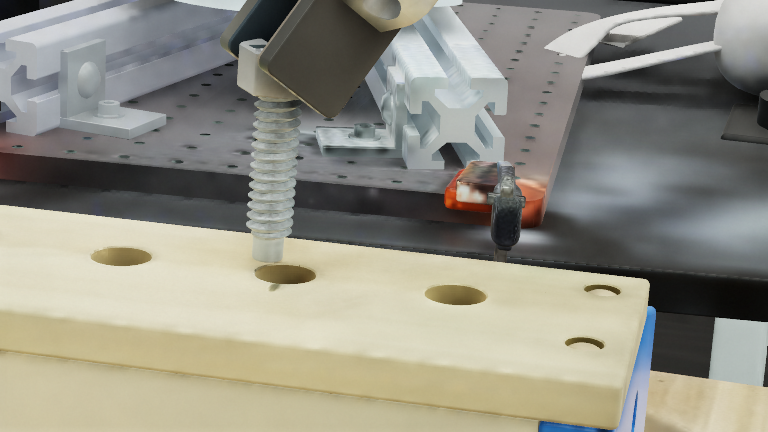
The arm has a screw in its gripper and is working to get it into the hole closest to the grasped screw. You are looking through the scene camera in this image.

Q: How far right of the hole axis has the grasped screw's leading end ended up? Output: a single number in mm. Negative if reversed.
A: -4.5
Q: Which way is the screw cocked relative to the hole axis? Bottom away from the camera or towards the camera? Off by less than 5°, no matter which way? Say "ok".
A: ok
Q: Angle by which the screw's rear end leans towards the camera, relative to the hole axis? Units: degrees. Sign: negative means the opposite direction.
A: -1
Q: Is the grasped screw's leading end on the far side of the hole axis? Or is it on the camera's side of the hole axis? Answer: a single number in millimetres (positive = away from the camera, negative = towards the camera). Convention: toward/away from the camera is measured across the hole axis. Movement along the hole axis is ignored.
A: 3.2
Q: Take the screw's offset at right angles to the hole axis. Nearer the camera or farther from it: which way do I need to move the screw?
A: Nearer the camera.
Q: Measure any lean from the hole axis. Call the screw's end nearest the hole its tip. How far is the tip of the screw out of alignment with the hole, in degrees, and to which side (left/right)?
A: 2 degrees, left
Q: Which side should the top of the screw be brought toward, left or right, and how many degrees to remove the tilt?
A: Left, 2°
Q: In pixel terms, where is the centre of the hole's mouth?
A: (285, 273)
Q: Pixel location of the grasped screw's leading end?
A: (267, 258)
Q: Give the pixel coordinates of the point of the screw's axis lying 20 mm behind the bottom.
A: (272, 177)
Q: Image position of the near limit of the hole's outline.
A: (285, 284)
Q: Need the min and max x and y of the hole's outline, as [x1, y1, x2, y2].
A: [254, 263, 315, 284]
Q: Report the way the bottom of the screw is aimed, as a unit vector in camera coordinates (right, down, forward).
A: [-0.09, 0.95, 0.29]
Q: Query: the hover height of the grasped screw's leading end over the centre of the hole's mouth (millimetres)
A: 2.5
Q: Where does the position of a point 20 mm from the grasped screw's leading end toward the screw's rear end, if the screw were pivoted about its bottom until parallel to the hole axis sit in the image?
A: (270, 177)
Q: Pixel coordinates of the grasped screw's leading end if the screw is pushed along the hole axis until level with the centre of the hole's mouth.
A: (266, 268)
